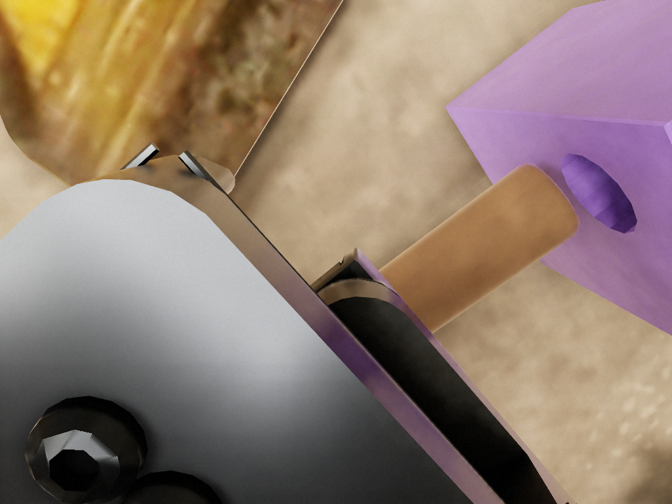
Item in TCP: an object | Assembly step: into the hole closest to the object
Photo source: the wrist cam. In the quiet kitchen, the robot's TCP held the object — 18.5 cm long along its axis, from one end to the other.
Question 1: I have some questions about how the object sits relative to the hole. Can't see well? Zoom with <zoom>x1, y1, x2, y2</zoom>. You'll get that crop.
<zoom>312, 60, 672, 420</zoom>
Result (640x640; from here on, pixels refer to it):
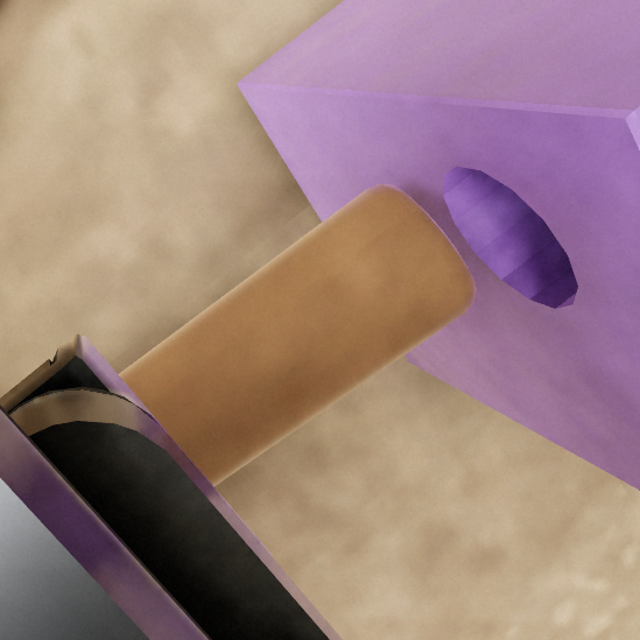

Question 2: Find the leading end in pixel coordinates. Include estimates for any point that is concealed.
[436, 235]

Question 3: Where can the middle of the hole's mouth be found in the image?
[506, 238]

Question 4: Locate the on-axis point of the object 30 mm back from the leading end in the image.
[230, 380]

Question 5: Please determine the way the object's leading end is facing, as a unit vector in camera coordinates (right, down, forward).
[0.78, -0.59, -0.22]

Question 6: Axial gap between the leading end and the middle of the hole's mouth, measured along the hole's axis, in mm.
3.6 mm

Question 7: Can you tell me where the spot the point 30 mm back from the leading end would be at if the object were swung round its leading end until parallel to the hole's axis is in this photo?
[236, 387]

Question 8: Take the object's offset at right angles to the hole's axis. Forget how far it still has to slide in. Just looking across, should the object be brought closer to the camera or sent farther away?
closer

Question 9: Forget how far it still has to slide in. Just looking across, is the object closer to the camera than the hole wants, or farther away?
farther away

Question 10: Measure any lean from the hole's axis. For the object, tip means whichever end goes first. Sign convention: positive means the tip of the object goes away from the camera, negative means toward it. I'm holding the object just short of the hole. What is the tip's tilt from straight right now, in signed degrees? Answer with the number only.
-11

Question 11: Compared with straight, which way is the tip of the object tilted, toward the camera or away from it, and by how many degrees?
Toward the camera, 11°
